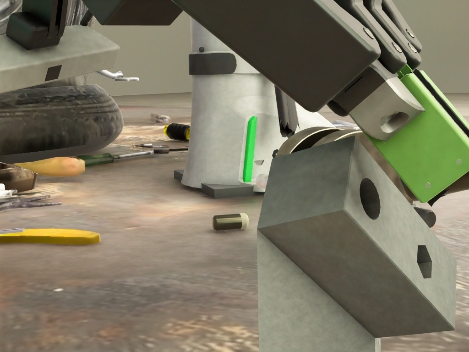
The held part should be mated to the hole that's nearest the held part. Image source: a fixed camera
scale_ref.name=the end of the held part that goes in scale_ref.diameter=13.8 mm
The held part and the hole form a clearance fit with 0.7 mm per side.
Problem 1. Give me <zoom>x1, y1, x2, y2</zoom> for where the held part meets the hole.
<zoom>320, 110, 450, 240</zoom>
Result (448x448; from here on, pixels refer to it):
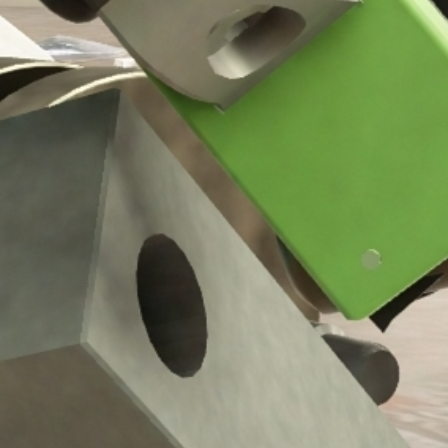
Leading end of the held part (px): (292, 248)
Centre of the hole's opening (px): (172, 305)
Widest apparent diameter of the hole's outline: 147 px
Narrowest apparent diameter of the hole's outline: 63 px
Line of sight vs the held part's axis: 75.9 deg
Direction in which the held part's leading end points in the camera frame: [-0.86, 0.23, 0.45]
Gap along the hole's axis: 18 mm
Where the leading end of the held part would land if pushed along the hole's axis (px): (126, 287)
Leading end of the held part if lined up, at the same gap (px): (335, 268)
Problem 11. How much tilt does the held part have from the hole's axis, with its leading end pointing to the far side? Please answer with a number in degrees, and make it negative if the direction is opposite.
-8.3
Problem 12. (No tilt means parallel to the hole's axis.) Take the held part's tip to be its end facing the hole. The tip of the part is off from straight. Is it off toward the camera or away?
toward
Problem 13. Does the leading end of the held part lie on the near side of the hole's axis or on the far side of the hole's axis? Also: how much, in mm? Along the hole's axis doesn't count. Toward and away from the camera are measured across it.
Near side, 9 mm
